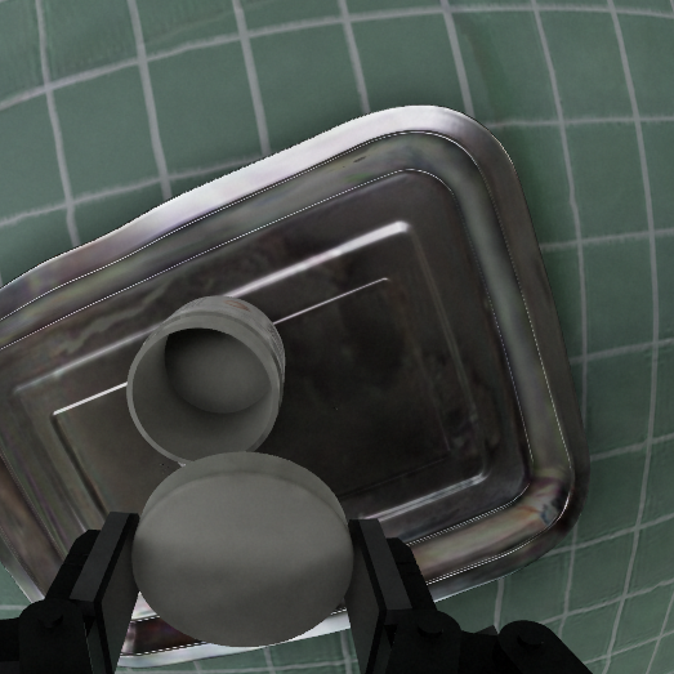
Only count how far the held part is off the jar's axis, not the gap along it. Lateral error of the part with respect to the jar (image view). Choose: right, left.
Right
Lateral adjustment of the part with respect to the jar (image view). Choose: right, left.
Left
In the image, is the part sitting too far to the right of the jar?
Yes
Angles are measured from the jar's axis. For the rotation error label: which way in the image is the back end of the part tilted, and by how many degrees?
Right, 4°
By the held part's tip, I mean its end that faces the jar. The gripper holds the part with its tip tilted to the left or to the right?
The tip is tilted to the left.
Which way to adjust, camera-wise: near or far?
Near.
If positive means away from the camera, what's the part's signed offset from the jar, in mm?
+22 mm
